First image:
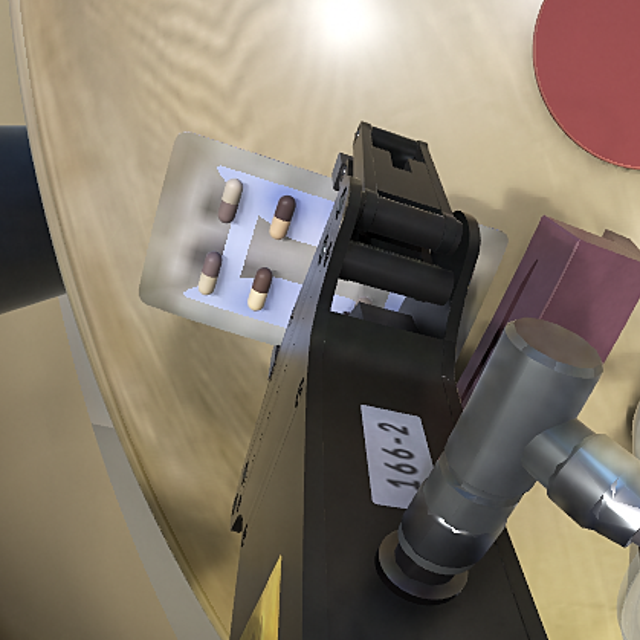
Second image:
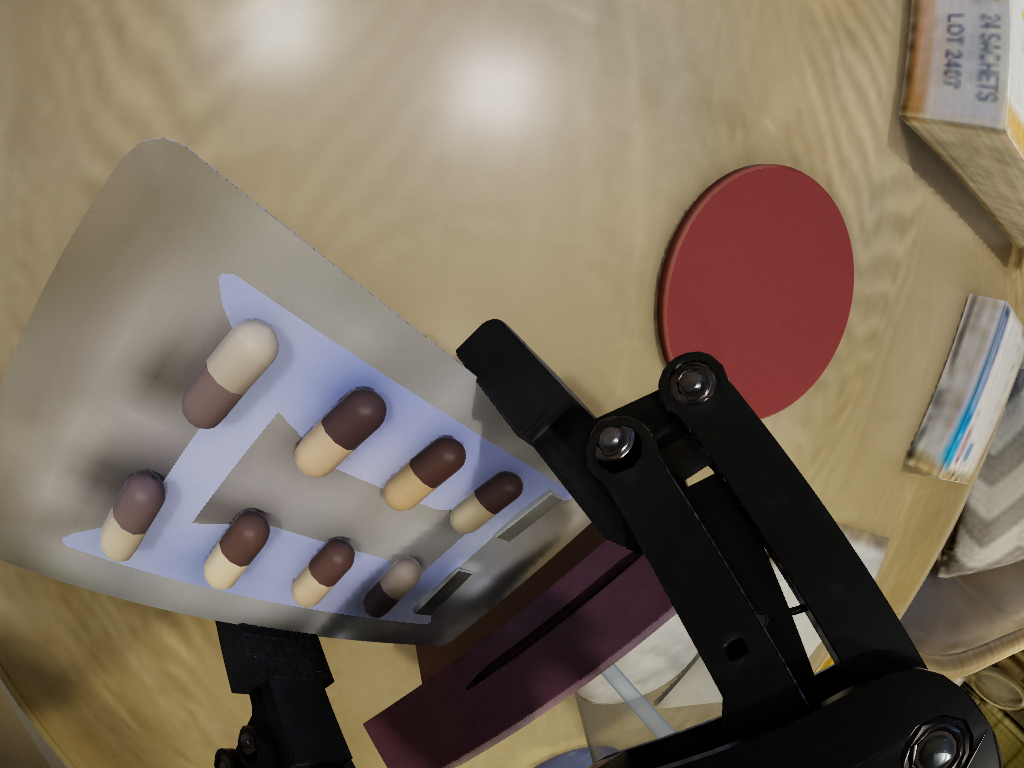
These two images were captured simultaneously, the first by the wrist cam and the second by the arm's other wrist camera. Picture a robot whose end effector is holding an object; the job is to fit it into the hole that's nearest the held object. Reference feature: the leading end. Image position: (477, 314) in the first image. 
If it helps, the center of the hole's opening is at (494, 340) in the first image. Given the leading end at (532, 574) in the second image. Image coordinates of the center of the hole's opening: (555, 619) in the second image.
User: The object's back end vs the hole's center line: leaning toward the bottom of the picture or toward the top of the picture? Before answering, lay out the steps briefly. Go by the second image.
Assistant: Leading end at (532, 574)
50 mm back along its center line: (381, 534)
If it were straight, that would be at (407, 550)
The difference has a component of 14.3 px toward the top of the picture
At about 6.37 px/mm, that's 14.3 / 6.37 = 2.2 mm
Its back end leans asin(2.2 / 50) = 3° that way, so its leading end points toward the bottom of the picture
So: Up
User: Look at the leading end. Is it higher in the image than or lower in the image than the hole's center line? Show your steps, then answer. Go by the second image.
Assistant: Leading end at (532, 574), hole at (555, 619)
Gap along the axis ≈ 2.9 mm
Pushed straight in, it lands at (536, 575)
Its miss has a component of 43.3 px toward the top of the picture
Scale that way ≈ 4.12 px/mm
Offset = 43.3 / 4.12 = 10.5 mm
So: Higher
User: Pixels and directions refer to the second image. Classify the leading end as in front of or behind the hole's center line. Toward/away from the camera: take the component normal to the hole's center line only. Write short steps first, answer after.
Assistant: The second image: leading end at (532, 574), hole at (555, 619)
The first image: leading end at (477, 314), hole at (494, 340)
Let g be the gap along the axis, d the offset away from the second image's camera, and s the offset downward in the second image
s ≈ -10.5 mm
In the second image it looks 4.9 mm out along the axis: 0.33 g + 0.94 d + 0.12 s = 4.9
In the first image it looks 7.6 mm out along the axis: 0.84 g + 0.49 d - 0.23 s = 7.6
Solving: g = 3.0 mm, d = 5.5 mm
So: Behind
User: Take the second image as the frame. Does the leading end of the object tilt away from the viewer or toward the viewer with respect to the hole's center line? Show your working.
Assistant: If it were straight, the object would be seen about 22° from end-on
It's seen about 29° from end-on
Its back end leans 29 - 22 = 7° away from the viewer, so its leading end points toward the viewer
So: Toward
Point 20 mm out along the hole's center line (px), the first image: (440, 327)
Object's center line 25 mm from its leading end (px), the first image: (407, 296)
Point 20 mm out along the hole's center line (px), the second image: (522, 621)
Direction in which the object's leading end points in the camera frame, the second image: [0.51, 0.42, 0.75]
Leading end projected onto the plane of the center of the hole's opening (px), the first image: (484, 316)
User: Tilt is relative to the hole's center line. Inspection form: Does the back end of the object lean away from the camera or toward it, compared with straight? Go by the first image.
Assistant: The back end leans 7° away from the camera.
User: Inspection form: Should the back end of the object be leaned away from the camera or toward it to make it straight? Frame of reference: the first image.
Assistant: The back end should be leaned 7° toward the camera.
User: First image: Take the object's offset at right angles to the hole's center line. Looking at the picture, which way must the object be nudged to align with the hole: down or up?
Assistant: Down
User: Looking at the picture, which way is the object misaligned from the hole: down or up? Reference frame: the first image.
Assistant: Up
